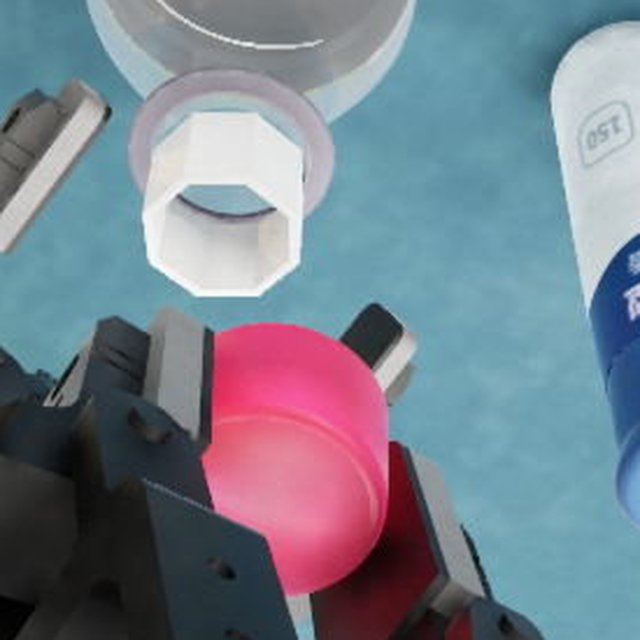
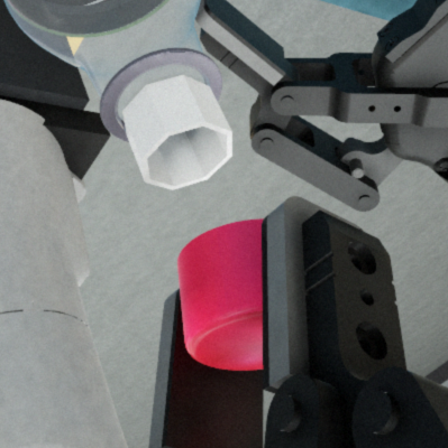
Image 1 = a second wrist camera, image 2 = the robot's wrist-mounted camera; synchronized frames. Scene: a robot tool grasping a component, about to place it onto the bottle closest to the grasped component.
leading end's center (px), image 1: [275, 422]
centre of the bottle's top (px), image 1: [222, 238]
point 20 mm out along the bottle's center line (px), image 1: [211, 330]
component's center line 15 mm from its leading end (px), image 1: [265, 489]
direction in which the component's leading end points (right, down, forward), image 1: [0.02, -0.52, 0.85]
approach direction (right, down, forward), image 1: [0.00, -0.71, 0.70]
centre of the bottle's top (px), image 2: [188, 157]
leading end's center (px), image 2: [249, 257]
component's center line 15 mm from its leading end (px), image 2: [260, 324]
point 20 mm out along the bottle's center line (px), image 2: [216, 222]
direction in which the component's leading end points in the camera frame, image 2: [-0.10, -0.83, 0.55]
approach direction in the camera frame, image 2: [-0.33, -0.77, 0.54]
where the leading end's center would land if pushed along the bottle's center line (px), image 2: [191, 130]
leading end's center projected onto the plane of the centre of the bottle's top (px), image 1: [286, 246]
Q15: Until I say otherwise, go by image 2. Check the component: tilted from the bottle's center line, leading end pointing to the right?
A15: yes
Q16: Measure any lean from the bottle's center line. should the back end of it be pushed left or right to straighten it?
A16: right
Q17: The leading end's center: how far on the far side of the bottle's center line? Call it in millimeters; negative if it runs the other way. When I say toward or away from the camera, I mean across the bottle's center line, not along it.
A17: -9.0
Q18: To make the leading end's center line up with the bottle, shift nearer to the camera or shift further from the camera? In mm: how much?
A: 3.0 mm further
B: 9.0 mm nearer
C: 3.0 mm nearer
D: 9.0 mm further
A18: D
